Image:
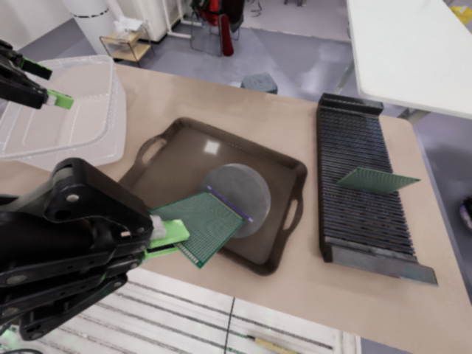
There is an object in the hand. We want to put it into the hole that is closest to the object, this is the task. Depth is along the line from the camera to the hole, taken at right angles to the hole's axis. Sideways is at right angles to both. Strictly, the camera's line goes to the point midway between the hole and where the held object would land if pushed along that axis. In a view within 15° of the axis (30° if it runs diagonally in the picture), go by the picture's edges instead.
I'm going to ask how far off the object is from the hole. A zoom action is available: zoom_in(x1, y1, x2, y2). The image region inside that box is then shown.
zoom_in(140, 160, 250, 270)
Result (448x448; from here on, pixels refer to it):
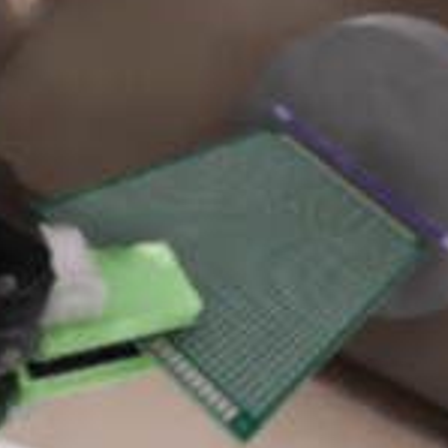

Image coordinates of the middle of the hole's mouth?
[363, 176]

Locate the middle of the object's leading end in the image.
[348, 184]

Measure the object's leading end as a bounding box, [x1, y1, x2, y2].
[273, 124, 429, 249]

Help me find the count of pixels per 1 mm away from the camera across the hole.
2.1

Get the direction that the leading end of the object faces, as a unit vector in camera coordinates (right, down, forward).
[0.39, -0.11, 0.92]

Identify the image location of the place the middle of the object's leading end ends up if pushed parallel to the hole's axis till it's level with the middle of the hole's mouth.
[361, 174]

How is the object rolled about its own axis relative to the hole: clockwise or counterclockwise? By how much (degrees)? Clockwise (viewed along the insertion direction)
Counterclockwise, 1.2°

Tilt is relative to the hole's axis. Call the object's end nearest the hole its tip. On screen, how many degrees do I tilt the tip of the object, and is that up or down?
3.4°, up

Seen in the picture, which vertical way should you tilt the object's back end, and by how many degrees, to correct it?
Down, 3.4°
